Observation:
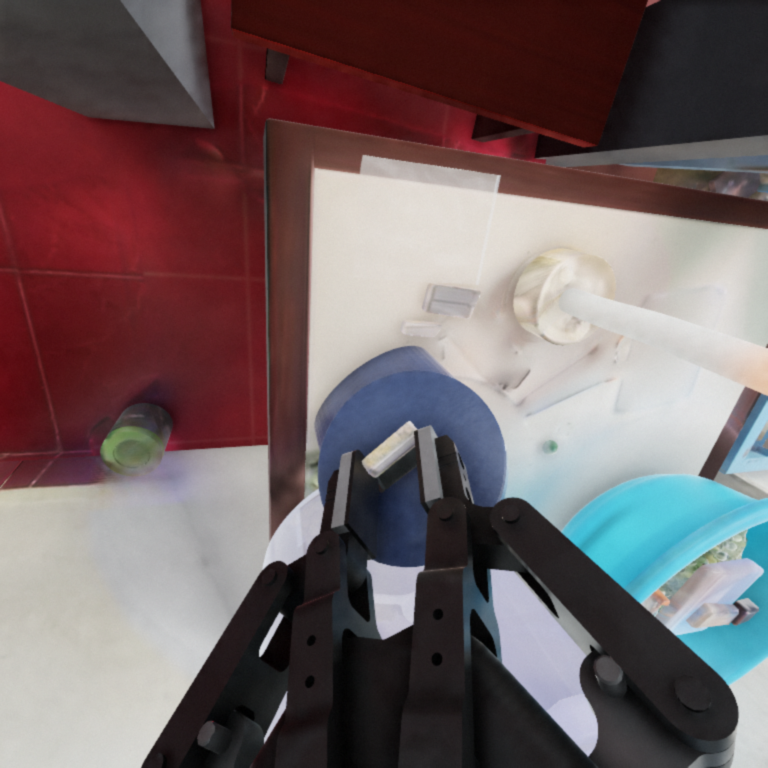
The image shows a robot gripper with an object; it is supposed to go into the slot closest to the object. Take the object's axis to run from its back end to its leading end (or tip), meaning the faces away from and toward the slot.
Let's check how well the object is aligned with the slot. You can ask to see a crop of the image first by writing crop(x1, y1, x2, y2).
crop(340, 400, 470, 530)
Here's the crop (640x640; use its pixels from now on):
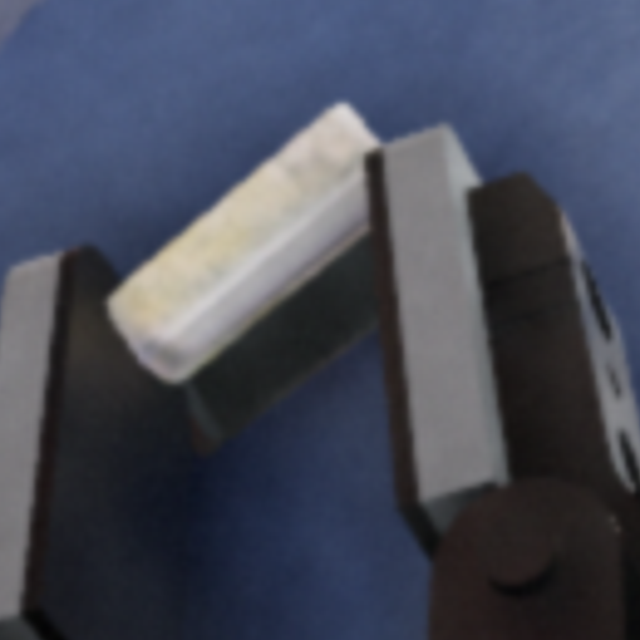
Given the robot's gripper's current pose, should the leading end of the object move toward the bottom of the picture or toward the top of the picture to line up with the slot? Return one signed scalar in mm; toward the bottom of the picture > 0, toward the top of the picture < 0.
0
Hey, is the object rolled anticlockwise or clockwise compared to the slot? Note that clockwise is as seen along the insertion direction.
Anticlockwise
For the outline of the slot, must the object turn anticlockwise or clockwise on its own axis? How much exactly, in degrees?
3° clockwise
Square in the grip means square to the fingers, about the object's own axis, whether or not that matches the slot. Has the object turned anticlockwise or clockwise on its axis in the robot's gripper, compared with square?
Anticlockwise
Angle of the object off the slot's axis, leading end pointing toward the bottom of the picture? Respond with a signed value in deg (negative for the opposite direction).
0
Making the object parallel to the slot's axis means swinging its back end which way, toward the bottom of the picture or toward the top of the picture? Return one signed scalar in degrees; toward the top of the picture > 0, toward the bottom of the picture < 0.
0
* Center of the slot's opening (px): [316, 293]
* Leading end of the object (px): [278, 265]
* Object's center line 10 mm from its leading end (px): [240, 237]
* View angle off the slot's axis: 21°
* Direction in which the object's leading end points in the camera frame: [0.34, 0.38, 0.86]
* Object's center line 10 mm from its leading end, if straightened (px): [240, 238]
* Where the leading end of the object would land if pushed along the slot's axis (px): [316, 292]
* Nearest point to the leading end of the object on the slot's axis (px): [279, 266]
